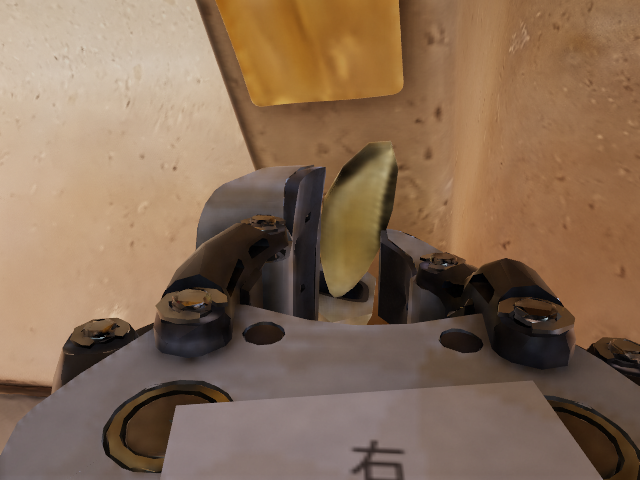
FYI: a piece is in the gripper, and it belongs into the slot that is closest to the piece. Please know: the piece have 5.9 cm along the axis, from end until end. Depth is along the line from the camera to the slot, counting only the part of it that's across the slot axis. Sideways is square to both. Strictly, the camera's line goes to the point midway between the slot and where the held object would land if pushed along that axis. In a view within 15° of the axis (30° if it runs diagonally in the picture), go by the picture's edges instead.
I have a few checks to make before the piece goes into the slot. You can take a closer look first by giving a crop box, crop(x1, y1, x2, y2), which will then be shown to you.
crop(250, 140, 450, 340)
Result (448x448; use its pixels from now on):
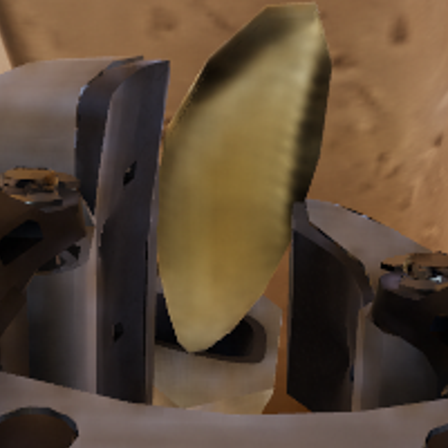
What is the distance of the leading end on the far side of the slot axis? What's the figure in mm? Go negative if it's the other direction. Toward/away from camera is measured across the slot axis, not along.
-5
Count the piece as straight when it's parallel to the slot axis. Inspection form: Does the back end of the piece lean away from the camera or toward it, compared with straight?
The back end leans 5° away from the camera.
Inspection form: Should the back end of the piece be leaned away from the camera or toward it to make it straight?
The back end should be leaned 5° toward the camera.
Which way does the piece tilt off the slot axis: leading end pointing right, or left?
right
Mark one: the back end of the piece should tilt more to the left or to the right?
right
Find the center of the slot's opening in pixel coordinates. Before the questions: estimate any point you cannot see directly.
x=196, y=326
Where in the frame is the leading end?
x=192, y=349
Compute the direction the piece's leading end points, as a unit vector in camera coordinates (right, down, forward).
[-0.16, 0.71, 0.69]
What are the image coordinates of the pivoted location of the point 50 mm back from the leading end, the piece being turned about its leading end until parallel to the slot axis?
x=296, y=105
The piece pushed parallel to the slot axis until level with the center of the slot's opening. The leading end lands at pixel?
x=189, y=355
